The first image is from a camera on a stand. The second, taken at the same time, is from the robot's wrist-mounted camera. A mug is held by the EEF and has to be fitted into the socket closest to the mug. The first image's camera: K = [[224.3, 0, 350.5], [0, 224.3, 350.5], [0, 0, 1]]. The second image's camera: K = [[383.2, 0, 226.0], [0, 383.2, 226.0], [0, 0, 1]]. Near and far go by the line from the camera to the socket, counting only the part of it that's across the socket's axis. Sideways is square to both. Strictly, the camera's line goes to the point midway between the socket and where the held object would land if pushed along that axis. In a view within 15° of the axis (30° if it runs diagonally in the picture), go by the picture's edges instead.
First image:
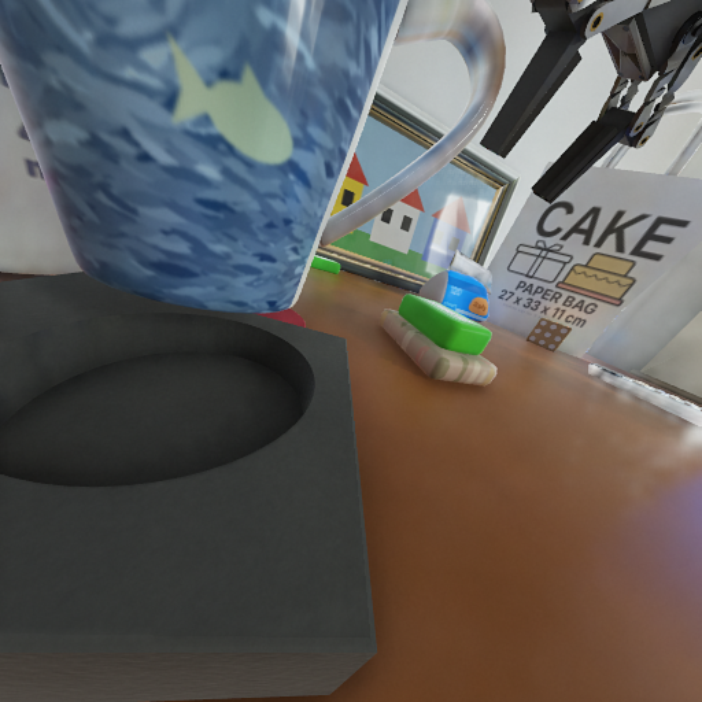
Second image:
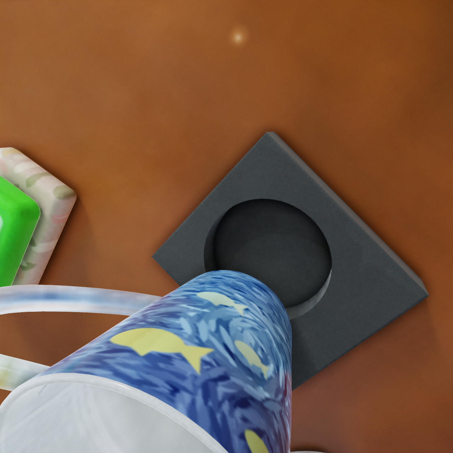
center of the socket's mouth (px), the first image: [192, 363]
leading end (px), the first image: [210, 286]
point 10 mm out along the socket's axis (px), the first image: [193, 331]
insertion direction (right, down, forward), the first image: [-0.30, 0.86, 0.41]
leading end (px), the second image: [232, 323]
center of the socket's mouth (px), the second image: [264, 262]
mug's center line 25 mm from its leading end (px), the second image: [217, 349]
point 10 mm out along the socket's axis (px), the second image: [260, 268]
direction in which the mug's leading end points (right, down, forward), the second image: [0.32, -0.30, 0.90]
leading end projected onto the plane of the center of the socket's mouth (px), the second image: [238, 312]
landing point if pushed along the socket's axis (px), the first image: [208, 316]
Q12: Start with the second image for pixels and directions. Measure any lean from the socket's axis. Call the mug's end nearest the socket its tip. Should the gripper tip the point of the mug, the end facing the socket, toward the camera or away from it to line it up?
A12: Away from it
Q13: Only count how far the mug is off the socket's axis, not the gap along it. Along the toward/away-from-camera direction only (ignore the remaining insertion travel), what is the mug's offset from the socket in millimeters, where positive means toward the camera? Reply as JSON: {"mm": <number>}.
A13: {"mm": -35}
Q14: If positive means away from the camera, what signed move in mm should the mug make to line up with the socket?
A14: -35 mm
